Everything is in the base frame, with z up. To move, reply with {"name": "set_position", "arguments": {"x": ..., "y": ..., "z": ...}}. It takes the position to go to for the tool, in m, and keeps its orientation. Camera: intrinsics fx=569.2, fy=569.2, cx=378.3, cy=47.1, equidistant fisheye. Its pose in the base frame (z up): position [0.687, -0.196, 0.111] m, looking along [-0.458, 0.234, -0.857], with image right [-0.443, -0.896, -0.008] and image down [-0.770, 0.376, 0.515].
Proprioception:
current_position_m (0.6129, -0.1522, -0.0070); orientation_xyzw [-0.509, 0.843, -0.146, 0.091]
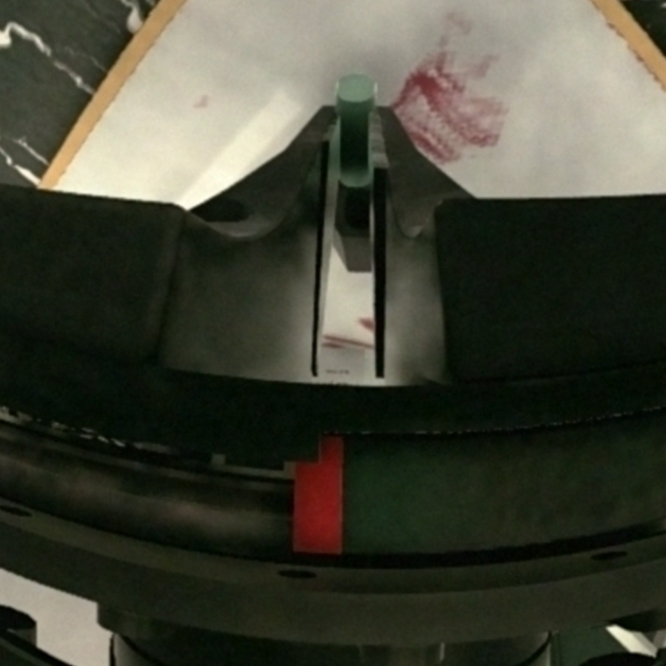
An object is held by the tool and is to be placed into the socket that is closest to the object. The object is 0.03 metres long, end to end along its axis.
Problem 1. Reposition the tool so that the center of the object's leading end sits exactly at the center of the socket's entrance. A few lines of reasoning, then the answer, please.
Now at (0.6129, -0.1522, -0.0070)
Move by (-0.0187, 0.0081, -0.0049)
x: 0.6129 - 0.0187 = 0.5942
y: -0.1522 + 0.0081 = -0.1441
z: -0.0070 - 0.0049 = -0.0119
Answer: {"name": "set_position", "arguments": {"x": 0.5942, "y": -0.1441, "z": -0.0119}}
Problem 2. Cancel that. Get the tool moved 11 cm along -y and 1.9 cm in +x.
{"name": "set_position", "arguments": {"x": 0.6319, "y": -0.2622, "z": -0.0070}}
